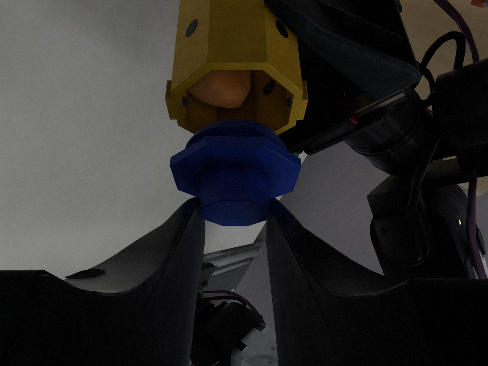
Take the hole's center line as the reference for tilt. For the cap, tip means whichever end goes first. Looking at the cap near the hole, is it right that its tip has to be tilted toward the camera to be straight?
No
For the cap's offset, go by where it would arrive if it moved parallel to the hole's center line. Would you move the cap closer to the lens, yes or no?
Yes
